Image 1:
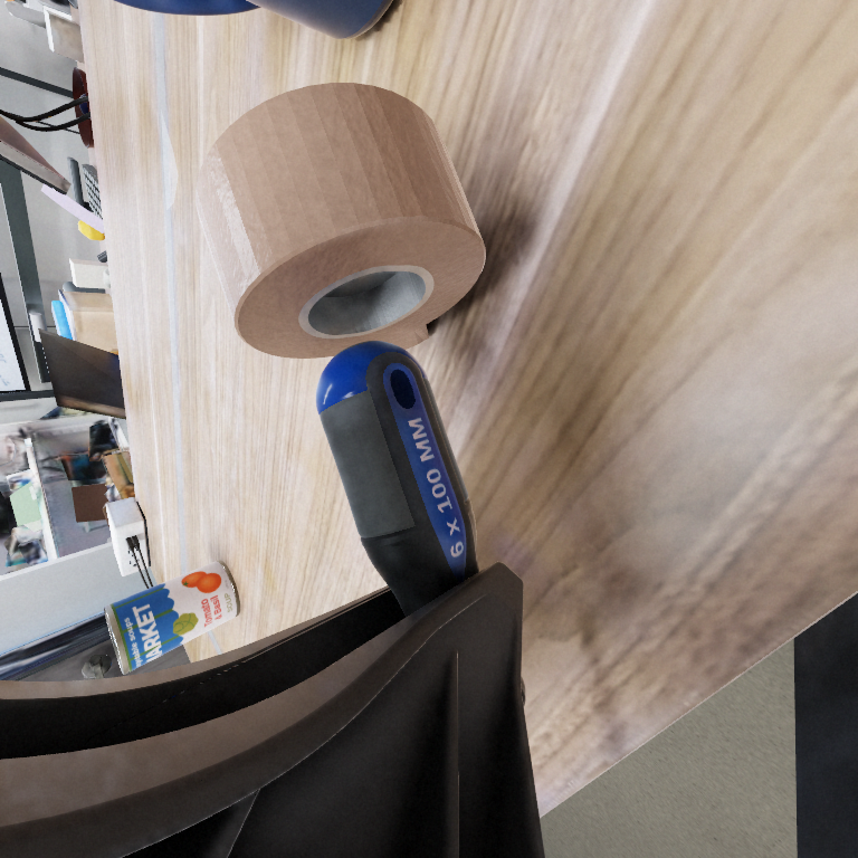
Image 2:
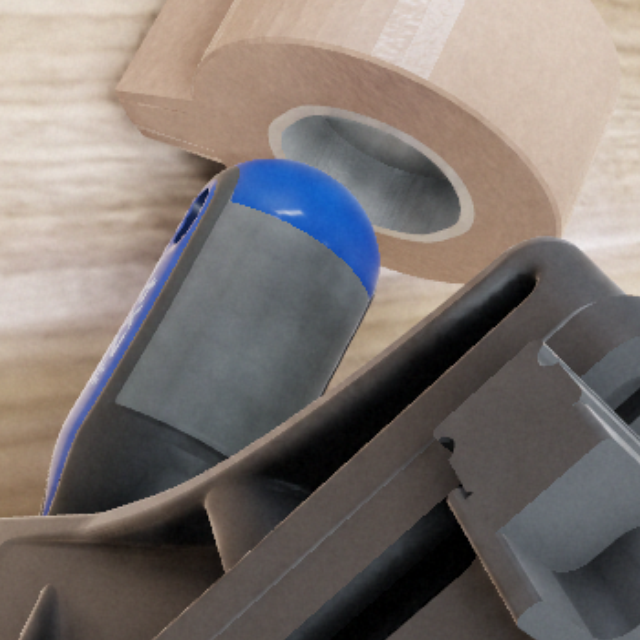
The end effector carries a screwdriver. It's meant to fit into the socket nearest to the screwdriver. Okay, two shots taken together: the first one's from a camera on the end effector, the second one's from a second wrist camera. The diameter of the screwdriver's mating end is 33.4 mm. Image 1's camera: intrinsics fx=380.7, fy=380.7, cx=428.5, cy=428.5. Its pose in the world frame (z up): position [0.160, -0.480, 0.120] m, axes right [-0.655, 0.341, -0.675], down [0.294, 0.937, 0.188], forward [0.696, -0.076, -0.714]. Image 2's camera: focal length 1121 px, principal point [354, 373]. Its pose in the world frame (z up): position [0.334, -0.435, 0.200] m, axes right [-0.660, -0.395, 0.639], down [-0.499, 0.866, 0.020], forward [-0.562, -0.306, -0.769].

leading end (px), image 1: [358, 348]
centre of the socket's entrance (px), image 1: [369, 306]
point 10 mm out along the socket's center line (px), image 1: [380, 338]
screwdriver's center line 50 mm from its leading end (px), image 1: [412, 507]
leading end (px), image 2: [318, 185]
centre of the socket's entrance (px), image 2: [370, 178]
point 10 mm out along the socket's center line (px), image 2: [347, 224]
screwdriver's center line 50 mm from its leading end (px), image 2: [181, 440]
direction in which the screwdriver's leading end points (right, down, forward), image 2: [0.42, -0.85, 0.31]
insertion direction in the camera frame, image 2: [0.40, -0.87, 0.31]
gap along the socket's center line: 8.5 mm
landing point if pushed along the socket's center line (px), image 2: [338, 145]
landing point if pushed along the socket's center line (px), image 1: [349, 322]

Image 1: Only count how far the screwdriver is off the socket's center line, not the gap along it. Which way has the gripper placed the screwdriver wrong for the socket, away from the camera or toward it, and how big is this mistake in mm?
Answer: Away from the camera, 6.3 mm.

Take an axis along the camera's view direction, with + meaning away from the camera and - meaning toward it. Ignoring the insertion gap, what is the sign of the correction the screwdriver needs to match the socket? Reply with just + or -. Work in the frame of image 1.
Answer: -

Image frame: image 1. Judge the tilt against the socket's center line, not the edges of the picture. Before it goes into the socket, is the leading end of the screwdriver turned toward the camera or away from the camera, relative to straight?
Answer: toward

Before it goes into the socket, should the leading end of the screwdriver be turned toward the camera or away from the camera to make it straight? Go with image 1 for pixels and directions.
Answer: away
